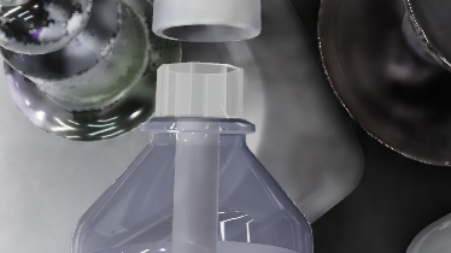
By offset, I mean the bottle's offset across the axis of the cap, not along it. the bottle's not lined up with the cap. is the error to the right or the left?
to the left

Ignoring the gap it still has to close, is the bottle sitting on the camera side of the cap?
Yes
